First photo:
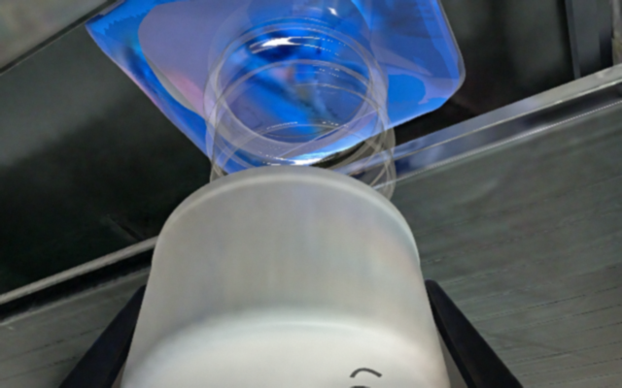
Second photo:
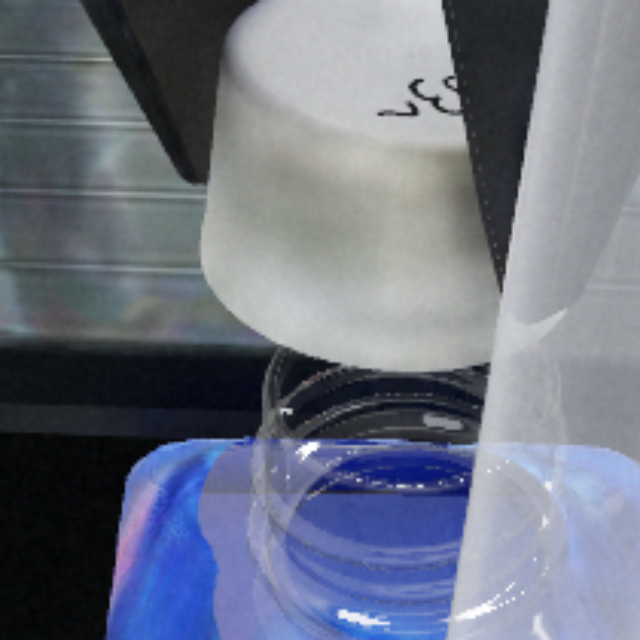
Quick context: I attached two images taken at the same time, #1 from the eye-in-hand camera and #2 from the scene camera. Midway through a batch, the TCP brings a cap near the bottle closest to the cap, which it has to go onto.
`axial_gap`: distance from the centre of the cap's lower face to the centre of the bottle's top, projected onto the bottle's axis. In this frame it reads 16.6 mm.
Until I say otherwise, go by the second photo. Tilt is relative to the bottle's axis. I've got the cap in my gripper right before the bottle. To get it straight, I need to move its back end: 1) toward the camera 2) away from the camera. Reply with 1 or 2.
1
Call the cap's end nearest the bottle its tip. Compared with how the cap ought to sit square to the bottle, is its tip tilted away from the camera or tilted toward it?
Toward it
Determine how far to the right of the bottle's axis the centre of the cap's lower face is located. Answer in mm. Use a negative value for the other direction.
-3
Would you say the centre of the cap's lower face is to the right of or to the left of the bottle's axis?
left
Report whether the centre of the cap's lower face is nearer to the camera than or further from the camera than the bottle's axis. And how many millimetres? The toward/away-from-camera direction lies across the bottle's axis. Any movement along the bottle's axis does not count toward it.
further, 1 mm
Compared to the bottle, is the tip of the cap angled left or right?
Left.
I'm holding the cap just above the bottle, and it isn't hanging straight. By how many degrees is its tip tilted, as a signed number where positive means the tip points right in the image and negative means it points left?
-6.4°
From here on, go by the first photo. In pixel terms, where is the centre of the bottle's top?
(303, 192)
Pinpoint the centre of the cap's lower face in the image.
(287, 271)
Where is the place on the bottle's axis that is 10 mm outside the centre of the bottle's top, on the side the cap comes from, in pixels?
(304, 237)
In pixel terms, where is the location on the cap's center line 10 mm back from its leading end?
(287, 322)
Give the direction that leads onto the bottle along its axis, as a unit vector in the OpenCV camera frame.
[-0.03, -0.74, 0.67]
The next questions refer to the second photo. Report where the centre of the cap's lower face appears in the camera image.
(387, 265)
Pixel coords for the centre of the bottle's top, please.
(412, 383)
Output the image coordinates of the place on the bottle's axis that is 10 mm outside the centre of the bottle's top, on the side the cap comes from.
(411, 318)
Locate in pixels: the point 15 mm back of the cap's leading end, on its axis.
(400, 144)
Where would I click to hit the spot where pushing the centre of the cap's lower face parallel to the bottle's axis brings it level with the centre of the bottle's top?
(389, 374)
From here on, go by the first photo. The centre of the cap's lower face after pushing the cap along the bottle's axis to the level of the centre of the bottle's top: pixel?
(287, 194)
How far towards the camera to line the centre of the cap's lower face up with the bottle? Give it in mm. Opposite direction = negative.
0
